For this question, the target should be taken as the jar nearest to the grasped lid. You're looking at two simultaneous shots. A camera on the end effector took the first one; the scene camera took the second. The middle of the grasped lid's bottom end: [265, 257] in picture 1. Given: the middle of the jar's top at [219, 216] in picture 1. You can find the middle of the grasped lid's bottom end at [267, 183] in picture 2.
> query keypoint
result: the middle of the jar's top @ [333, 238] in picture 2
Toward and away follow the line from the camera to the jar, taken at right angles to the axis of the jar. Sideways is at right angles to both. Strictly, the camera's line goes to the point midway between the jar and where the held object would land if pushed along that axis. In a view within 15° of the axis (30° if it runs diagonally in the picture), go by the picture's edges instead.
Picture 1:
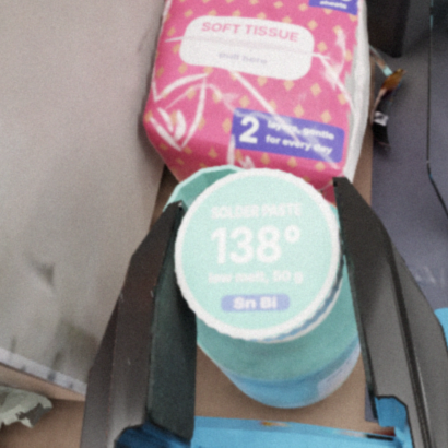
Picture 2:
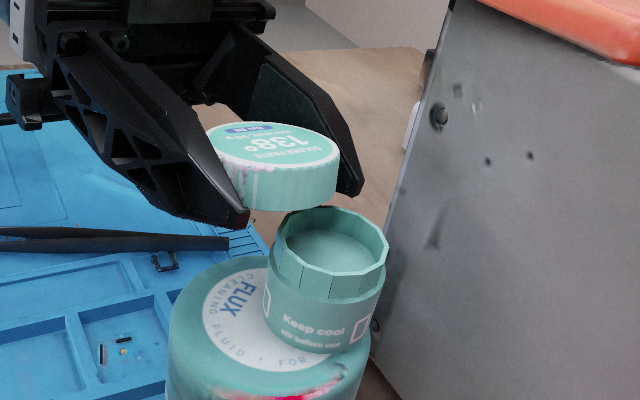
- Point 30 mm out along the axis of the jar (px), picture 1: [197, 163]
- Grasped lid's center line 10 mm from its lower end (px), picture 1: [257, 250]
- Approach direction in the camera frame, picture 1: [0.07, 0.53, 0.85]
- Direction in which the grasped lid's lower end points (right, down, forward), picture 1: [0.13, 0.35, 0.93]
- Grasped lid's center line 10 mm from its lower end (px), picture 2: [270, 149]
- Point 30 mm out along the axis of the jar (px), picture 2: [355, 148]
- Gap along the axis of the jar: 11.9 mm
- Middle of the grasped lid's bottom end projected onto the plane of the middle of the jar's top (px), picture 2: [262, 217]
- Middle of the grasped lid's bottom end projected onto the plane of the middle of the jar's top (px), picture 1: [269, 273]
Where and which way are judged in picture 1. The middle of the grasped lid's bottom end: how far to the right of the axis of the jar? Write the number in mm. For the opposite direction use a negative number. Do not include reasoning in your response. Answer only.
7.2
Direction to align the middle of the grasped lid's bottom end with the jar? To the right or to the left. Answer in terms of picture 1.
Left
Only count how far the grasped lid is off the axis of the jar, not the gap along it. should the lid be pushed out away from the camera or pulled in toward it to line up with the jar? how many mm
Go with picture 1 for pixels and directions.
pushed out away from the camera, 20.3 mm
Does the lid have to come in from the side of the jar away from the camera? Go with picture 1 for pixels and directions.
No
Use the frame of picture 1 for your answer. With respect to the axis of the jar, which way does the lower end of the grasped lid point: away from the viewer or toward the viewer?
Away
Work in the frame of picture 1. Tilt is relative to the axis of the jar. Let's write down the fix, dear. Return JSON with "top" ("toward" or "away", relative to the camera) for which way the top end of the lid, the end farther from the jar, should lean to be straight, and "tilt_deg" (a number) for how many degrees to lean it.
{"top": "away", "tilt_deg": 9}
